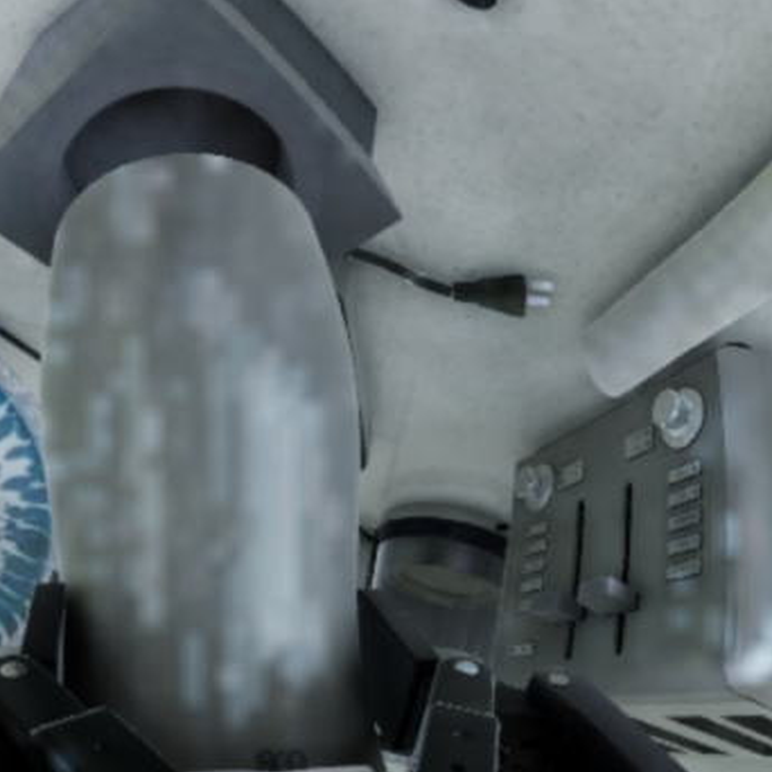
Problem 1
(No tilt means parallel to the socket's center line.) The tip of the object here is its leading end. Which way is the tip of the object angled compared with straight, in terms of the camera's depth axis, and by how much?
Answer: Toward the camera, 11°
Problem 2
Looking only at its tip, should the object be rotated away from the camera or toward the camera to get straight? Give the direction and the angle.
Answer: Away from the camera, 11°
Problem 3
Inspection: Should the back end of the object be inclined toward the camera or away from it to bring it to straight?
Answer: The back end should be inclined 11° toward the camera.
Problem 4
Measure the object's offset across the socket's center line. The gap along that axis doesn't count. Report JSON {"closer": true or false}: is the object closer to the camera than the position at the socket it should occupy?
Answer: {"closer": true}
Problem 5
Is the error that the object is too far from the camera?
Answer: No
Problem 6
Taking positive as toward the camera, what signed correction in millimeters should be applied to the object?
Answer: -6.1 mm
